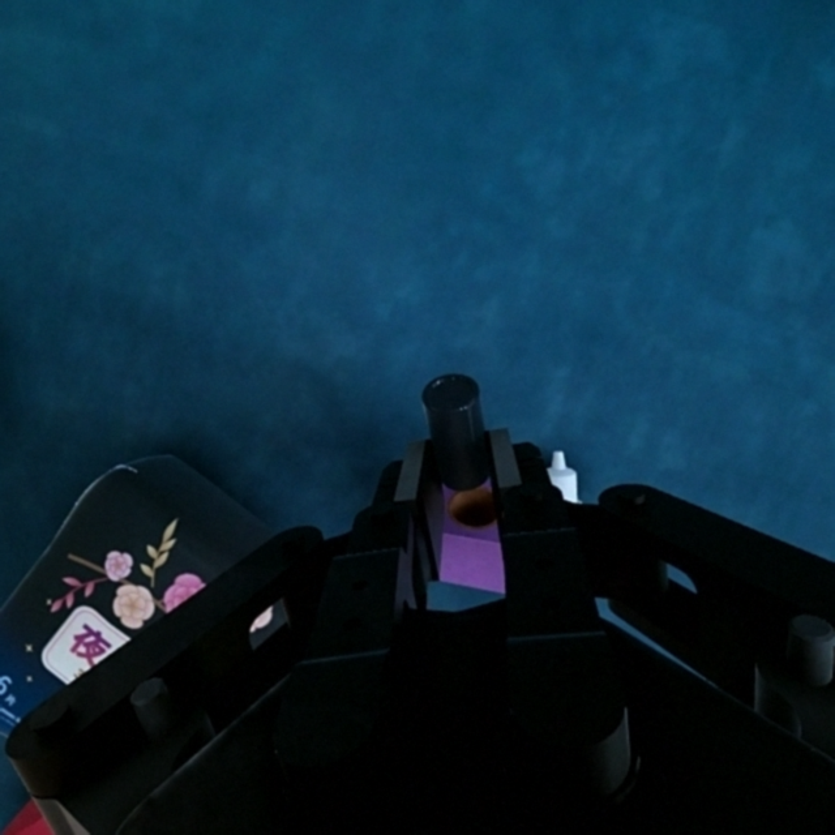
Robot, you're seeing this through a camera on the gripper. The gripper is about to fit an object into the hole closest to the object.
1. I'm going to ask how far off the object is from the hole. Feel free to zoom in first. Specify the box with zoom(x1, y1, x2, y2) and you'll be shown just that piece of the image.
zoom(330, 340, 560, 570)
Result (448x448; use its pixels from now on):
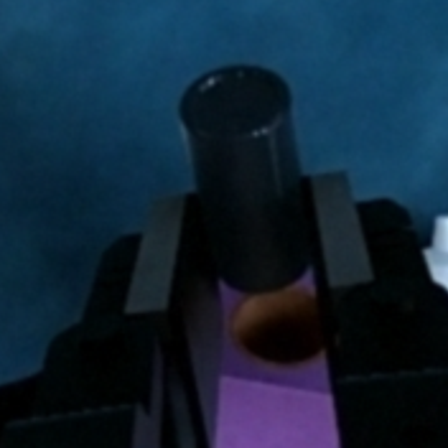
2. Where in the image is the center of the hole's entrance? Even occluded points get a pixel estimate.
[284, 324]
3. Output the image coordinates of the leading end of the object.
[262, 255]
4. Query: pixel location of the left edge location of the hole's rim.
[234, 324]
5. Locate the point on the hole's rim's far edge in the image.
[283, 288]
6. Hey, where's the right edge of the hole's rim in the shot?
[333, 325]
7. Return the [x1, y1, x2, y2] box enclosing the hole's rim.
[234, 288, 333, 363]
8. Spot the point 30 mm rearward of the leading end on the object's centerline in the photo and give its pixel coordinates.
[235, 107]
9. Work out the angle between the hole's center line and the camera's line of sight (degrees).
41 deg
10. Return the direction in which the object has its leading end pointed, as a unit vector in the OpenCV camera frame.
[0.17, 0.72, 0.67]
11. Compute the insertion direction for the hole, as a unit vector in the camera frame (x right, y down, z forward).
[0.06, 0.77, 0.64]
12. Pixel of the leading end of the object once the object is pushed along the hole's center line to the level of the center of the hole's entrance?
[263, 338]
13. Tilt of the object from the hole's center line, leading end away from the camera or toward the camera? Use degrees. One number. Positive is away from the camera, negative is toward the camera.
4
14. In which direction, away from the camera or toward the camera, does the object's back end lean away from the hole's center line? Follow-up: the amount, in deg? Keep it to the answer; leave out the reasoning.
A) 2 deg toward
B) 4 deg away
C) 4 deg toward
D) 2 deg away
C
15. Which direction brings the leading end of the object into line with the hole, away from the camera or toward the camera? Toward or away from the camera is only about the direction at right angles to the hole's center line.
away
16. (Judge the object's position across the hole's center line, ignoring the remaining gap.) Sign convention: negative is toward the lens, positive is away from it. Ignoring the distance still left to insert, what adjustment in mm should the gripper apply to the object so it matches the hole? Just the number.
3
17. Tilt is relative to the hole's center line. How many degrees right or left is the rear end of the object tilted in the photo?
6° left.
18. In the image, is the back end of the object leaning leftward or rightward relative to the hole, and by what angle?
Leftward, 6°
